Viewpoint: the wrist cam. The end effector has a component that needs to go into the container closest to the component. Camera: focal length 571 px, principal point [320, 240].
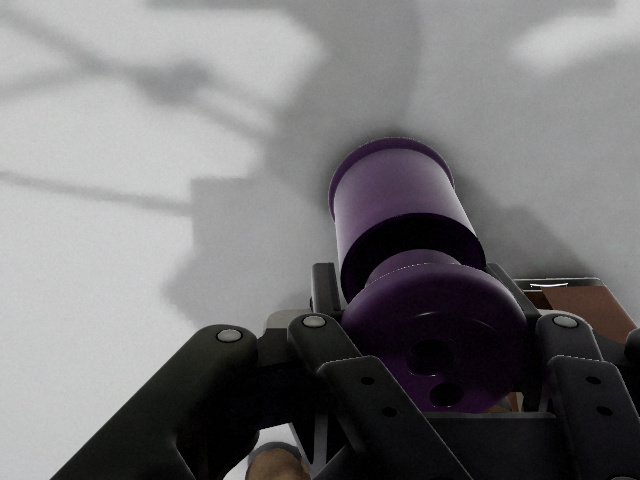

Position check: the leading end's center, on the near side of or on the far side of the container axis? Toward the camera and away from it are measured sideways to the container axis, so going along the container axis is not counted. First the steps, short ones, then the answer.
Leading end at [416, 293], container at [413, 276]
Gap along the axis ≈ 11.5 mm
Pushed straight in, it lands at [410, 269]
Its miss has a component of 7.3 px to the near side
Scale that way ≈ 2.79 px/mm
Offset = 7.3 / 2.79 = 2.6 mm
Answer: near side
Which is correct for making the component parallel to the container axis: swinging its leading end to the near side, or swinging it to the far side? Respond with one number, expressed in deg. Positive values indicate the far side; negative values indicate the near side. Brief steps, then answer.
If it were straight, the component would be seen about 38° from end-on
It's seen about 39° from end-on
Its back end leans 39 - 38 = 1° to the far side, so its leading end points to the near side
Answer: 1
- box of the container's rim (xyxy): [345, 217, 480, 328]
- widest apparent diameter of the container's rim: 136 px
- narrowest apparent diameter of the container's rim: 109 px
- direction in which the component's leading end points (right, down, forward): [-0.02, -0.53, 0.84]
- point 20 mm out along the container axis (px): [425, 320]
